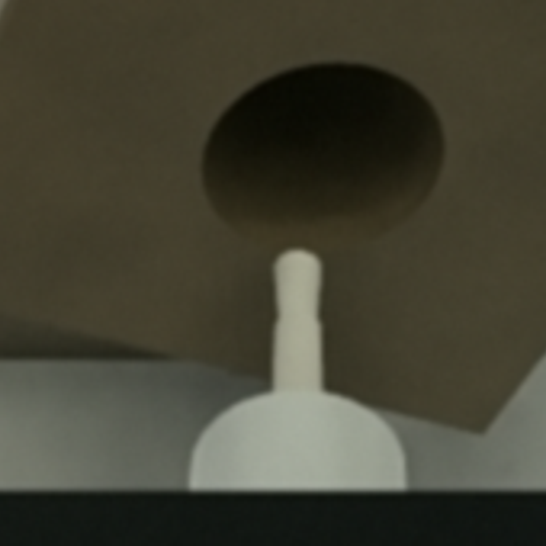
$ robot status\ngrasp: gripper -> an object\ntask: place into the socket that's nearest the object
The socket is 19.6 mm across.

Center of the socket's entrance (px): (324, 161)
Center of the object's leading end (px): (297, 261)
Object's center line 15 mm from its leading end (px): (298, 381)
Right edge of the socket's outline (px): (444, 135)
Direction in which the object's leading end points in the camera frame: [-0.03, -0.62, 0.78]
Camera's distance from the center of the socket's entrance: 16.9 cm
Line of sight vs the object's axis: 37.7°
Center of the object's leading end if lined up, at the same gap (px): (328, 179)
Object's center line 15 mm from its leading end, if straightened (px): (324, 391)
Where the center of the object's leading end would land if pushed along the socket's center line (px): (293, 243)
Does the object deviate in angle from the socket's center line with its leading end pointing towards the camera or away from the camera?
Away
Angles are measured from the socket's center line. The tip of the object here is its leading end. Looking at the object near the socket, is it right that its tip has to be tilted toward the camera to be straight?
Yes
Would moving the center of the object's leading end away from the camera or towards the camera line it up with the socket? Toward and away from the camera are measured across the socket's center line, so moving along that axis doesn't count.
Towards
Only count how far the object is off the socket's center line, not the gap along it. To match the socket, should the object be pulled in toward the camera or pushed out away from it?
Pulled in
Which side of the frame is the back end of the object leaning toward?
Left
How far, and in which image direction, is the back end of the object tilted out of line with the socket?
6.9° to the left
